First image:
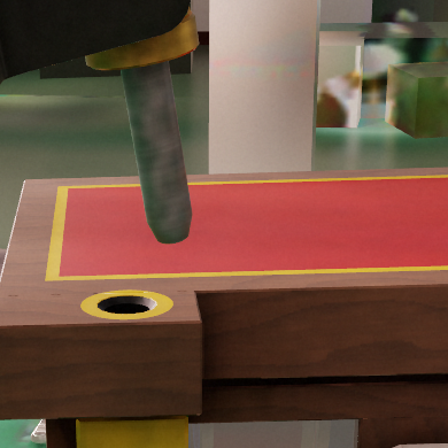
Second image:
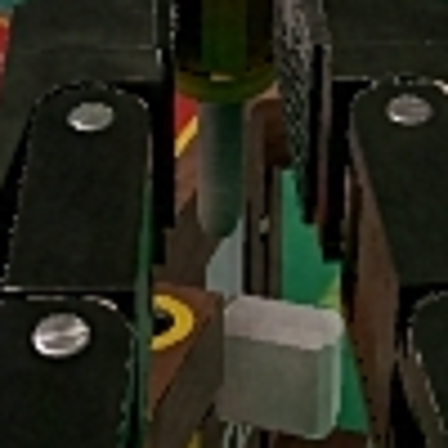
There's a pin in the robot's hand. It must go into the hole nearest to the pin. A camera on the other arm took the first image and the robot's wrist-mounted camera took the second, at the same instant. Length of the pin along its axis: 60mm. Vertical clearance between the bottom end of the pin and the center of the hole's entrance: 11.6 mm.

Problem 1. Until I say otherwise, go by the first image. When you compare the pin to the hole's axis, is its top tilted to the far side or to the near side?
Near side
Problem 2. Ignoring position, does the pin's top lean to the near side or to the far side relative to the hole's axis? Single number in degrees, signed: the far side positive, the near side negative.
-3
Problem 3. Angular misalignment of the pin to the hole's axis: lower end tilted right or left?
Right
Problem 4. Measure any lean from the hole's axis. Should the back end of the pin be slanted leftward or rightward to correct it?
It should be slanted rightward.
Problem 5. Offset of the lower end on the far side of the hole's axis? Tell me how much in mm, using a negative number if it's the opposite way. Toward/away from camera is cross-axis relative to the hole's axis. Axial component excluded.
-8
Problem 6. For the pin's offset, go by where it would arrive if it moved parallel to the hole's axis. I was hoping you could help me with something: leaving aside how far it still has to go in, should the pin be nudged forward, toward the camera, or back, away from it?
back
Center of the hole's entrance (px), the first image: (126, 304)
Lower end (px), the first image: (173, 239)
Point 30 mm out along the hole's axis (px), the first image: (122, 87)
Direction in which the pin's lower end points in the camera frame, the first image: [0.18, 0.89, 0.43]
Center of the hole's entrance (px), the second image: (143, 320)
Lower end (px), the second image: (219, 230)
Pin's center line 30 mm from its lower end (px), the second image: (221, 31)
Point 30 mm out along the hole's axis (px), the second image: (140, 111)
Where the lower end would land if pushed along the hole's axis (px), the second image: (219, 307)
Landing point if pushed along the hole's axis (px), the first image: (173, 323)
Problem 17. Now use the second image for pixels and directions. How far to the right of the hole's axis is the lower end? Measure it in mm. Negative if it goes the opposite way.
10
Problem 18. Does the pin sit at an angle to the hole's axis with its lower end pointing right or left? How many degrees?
0 degrees
